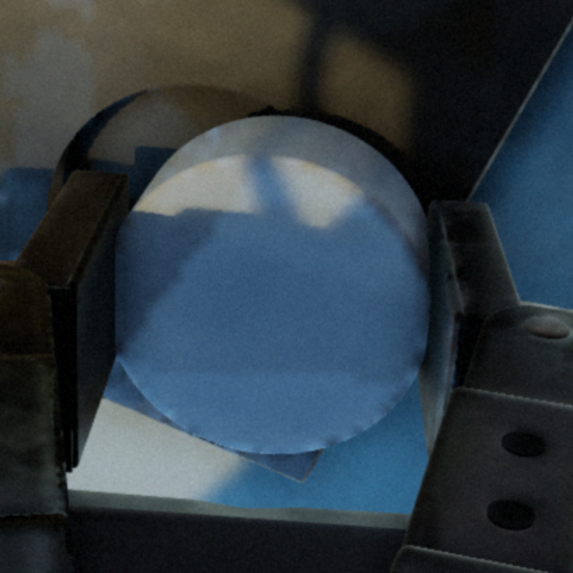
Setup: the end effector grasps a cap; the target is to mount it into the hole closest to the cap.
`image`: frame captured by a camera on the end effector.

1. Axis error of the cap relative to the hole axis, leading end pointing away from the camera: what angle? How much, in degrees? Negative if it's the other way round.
1

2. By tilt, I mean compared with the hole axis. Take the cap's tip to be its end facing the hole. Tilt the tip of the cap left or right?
Left

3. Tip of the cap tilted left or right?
Right

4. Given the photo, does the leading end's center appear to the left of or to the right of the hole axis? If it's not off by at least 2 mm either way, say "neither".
right

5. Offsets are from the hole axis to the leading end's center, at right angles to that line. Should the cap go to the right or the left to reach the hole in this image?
The left

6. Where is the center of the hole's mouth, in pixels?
[197, 230]

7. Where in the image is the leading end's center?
[282, 262]

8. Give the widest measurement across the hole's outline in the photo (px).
304 px

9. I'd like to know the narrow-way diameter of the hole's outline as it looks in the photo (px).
273 px

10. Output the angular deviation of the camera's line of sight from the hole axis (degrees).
25 deg

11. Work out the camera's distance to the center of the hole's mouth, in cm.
17.1 cm

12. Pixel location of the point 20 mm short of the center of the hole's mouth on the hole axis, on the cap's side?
[175, 297]

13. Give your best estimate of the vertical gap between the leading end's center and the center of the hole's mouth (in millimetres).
6.8 mm

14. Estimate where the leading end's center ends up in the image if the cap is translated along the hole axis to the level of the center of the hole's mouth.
[285, 240]
